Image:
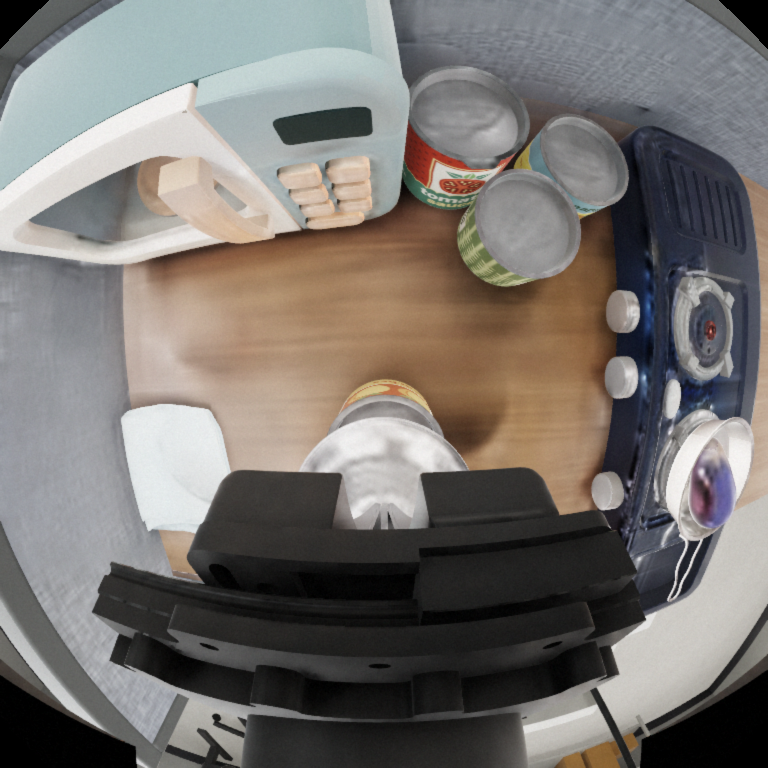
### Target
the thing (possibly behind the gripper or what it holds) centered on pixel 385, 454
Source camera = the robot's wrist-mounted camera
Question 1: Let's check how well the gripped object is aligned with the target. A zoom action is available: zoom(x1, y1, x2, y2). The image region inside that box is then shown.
zoom(250, 270, 580, 600)
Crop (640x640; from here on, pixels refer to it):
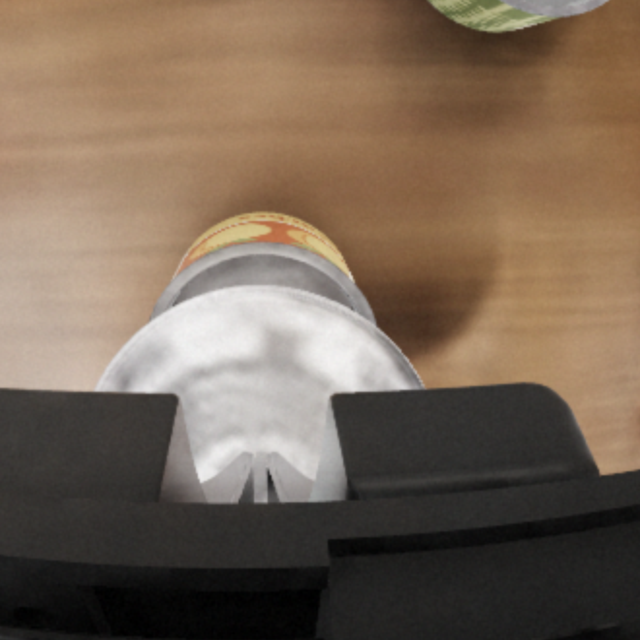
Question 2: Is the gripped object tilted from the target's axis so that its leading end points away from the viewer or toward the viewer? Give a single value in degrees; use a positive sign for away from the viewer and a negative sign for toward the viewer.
14
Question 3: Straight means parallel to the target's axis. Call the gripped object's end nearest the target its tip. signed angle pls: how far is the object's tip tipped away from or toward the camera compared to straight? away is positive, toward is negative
+14°
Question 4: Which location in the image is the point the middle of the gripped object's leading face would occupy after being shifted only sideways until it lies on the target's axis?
(261, 384)
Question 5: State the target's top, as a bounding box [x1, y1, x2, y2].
[142, 242, 379, 462]
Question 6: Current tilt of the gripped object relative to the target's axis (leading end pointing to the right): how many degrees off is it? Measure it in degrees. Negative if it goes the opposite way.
-1
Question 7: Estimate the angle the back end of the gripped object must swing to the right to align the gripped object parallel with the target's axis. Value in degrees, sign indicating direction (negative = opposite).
-1
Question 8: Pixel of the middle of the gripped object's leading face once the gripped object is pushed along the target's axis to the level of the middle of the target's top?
(262, 435)
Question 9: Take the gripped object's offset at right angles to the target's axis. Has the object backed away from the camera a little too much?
Yes
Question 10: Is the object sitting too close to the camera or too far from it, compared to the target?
Too far
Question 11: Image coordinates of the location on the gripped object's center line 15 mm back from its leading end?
(263, 485)
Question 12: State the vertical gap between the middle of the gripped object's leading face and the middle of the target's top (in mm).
18.1 mm
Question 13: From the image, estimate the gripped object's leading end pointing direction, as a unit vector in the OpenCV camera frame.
[-0.01, 0.07, 1.00]
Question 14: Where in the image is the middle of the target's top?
(261, 358)
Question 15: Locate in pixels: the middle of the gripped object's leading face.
(262, 467)
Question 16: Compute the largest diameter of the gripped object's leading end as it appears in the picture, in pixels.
357 px
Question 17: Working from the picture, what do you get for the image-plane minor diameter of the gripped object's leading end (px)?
336 px
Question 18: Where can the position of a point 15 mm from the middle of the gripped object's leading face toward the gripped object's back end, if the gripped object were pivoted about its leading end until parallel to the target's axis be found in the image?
(262, 498)
